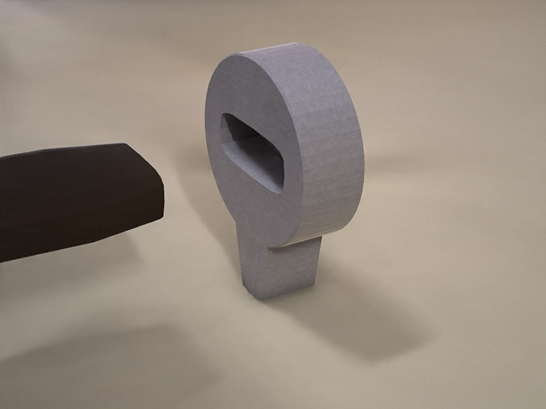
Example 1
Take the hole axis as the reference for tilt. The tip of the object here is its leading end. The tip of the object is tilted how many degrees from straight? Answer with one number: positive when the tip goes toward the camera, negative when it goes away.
-2°
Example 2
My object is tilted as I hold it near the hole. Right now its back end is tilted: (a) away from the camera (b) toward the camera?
b
